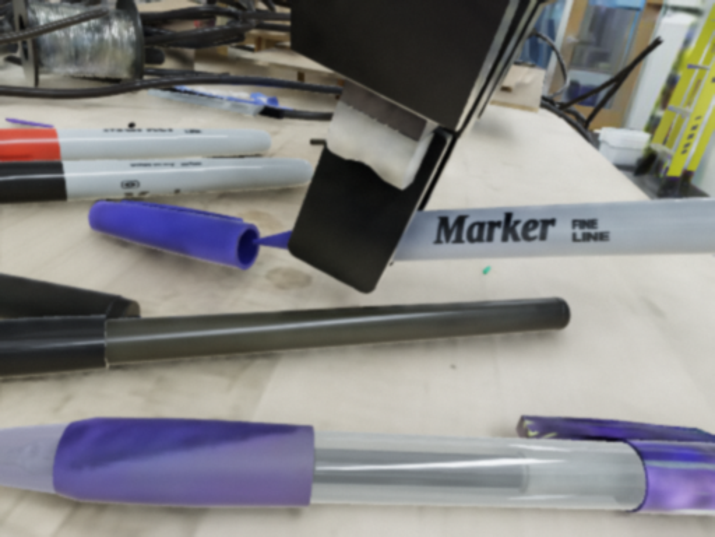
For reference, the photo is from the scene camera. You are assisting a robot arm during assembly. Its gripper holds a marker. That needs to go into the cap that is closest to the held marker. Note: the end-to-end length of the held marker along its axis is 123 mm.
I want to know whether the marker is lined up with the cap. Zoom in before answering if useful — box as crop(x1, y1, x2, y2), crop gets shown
crop(190, 160, 330, 300)
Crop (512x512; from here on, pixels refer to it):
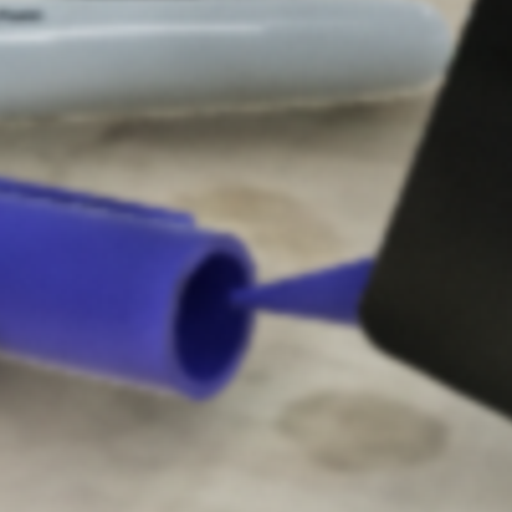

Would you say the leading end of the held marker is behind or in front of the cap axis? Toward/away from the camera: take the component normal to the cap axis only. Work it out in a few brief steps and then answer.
Leading end at (231, 299), cap at (213, 317)
Gap along the axis ≈ 2.3 mm
Pushed straight in, it lands at (202, 293)
Its miss has a component of 15.0 px toward the viewer
Scale that way ≈ 7.76 px/mm
Offset = 15.0 / 7.76 = 1.9 mm
Answer: In front

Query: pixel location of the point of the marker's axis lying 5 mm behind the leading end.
(297, 297)

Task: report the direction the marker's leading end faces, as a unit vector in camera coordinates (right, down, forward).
[-0.94, 0.02, 0.33]

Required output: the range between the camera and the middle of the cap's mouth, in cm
13.9 cm

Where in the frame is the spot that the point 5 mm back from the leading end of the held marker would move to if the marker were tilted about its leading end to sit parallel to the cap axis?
(296, 312)

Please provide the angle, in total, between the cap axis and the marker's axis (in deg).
12
